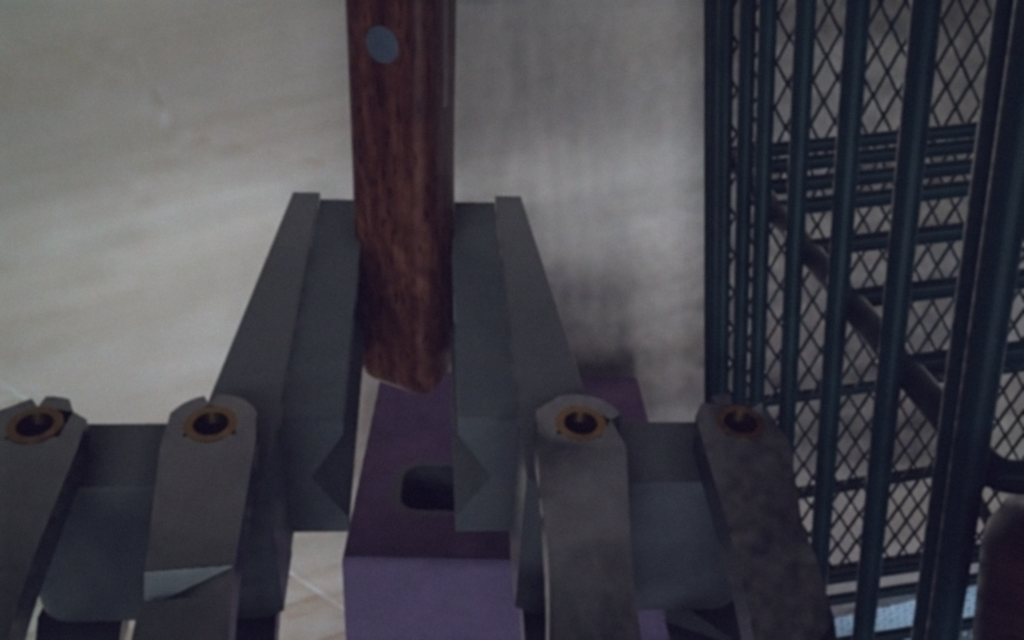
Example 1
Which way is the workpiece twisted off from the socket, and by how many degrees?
Clockwise, 25°

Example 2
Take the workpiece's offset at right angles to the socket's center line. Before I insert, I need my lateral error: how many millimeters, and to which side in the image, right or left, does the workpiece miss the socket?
7.9 mm, left

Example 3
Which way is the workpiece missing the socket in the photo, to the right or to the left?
It's missing it to the left.

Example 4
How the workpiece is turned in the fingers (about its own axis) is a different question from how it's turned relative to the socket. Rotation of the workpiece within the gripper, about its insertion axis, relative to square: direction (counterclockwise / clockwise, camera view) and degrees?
clockwise, 29°

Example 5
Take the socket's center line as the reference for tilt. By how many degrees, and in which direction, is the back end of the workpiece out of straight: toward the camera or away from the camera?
10°, toward the camera

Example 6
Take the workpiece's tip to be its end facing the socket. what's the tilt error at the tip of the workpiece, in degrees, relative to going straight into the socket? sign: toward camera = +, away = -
-10°
